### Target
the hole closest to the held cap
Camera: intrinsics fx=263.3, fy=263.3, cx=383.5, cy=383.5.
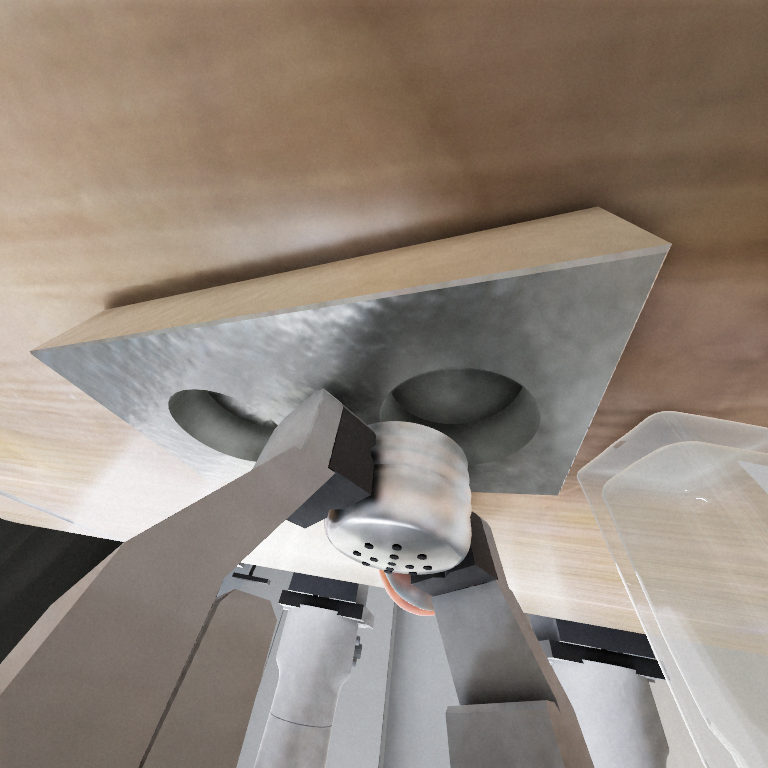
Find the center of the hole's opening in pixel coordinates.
[454, 426]
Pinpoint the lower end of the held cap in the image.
[402, 464]
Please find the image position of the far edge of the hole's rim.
[448, 464]
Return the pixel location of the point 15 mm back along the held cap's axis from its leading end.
[395, 524]
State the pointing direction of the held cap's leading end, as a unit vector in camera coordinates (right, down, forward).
[0.14, -0.63, 0.77]
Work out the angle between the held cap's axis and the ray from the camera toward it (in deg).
56
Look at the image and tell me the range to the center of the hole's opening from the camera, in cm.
6.1 cm
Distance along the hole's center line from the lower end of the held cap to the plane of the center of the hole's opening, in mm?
2.2 mm
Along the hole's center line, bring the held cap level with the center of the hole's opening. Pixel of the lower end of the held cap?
[403, 457]
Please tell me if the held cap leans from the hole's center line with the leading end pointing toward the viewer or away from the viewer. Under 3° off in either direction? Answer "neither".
Away
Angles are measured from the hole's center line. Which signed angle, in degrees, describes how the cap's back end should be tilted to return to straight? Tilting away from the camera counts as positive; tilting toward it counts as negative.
+5°
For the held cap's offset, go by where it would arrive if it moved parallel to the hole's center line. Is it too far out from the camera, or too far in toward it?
Too far out from the camera, 14.8 mm.
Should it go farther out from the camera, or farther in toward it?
Farther in toward the camera, 14.8 mm.
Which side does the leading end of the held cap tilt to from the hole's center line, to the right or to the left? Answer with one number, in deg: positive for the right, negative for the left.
-1
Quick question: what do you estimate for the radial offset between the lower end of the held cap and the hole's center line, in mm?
19.0
